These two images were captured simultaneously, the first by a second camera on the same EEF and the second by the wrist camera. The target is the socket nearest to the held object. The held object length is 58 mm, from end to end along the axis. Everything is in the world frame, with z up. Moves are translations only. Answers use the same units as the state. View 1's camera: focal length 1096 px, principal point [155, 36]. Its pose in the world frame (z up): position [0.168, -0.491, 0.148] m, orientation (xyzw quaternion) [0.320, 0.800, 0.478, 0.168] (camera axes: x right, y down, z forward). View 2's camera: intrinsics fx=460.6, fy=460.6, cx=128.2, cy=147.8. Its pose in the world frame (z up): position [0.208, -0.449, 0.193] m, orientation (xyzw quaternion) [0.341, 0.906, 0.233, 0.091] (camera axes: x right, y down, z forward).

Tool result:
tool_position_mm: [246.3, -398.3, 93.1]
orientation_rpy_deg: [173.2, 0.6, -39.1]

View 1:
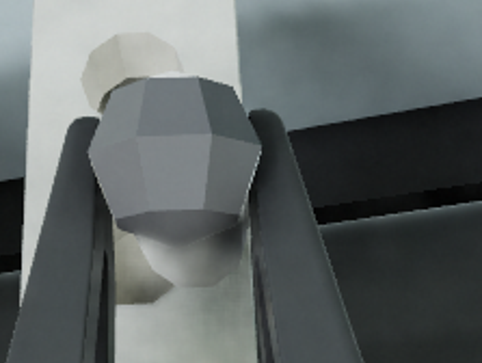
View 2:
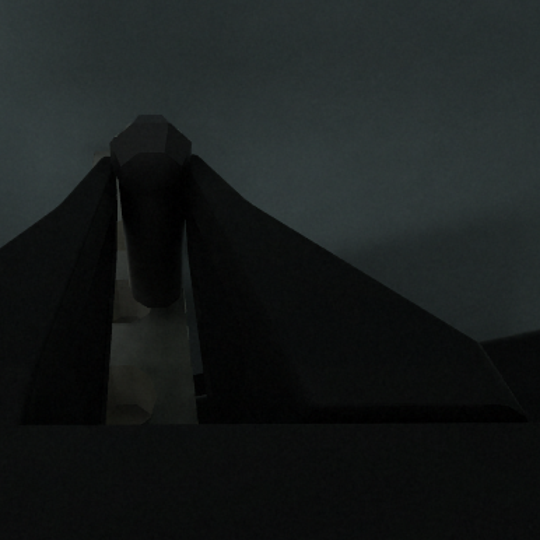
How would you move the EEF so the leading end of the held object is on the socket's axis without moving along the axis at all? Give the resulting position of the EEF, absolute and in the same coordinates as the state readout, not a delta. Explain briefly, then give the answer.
Now at [246.3, -398.3, 93.1]
Move by [7.8, -5.9, -0.4]
x: 246.3 + 7.8 = 254.1
y: -398.3 - 5.9 = -404.2
z: 93.1 - 0.4 = 92.7
=> [254.1, -404.2, 92.7]
